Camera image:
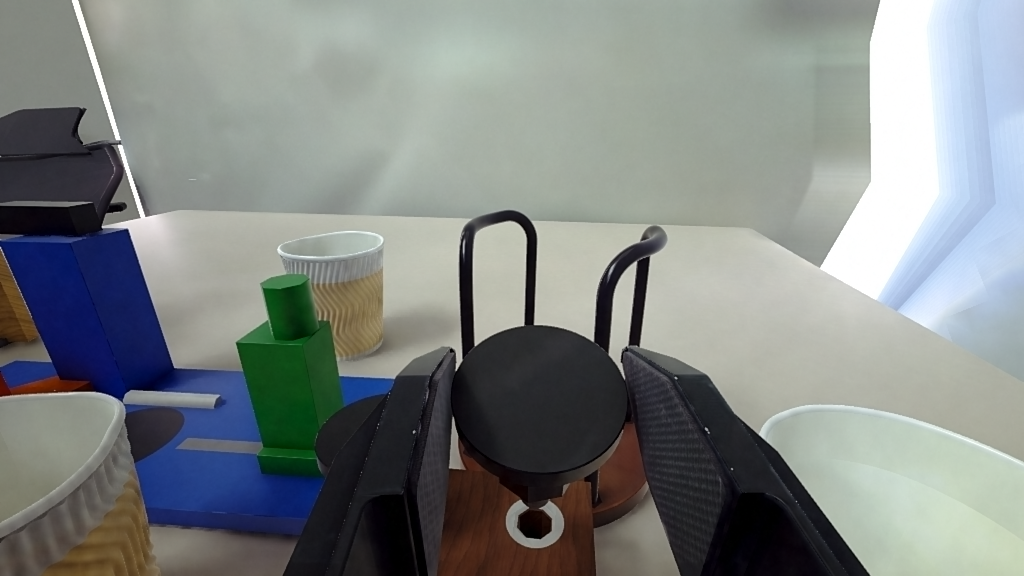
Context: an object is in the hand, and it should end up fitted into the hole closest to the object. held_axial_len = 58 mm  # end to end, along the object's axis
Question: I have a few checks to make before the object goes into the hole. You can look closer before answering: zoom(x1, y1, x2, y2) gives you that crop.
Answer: zoom(390, 326, 640, 576)
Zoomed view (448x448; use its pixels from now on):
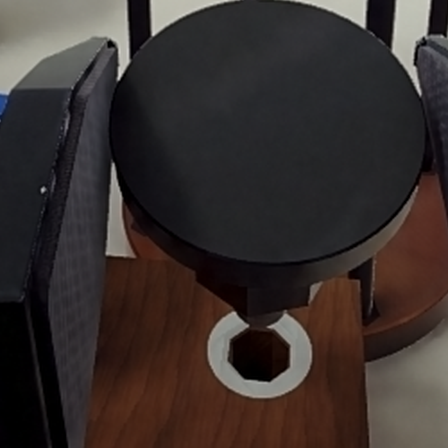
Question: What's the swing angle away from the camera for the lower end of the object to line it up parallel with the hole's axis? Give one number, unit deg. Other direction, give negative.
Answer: -20
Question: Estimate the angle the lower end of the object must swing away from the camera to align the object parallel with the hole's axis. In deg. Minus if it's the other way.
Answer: -20
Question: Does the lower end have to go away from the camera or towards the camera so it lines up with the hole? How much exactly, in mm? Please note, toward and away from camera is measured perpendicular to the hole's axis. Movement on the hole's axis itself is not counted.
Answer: Away, 6 mm
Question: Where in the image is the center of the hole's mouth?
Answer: (259, 349)
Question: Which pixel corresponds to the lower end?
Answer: (259, 307)
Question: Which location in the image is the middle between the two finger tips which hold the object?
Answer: (259, 61)
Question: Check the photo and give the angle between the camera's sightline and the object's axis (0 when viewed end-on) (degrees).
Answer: 23°
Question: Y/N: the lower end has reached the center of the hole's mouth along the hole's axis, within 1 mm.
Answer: No
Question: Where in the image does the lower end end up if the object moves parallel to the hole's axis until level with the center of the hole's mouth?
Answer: (257, 378)
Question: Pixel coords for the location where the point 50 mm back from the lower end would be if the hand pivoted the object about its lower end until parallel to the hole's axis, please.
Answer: (265, 60)
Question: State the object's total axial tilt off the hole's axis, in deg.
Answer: 20°
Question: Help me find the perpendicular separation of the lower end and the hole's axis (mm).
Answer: 6 mm
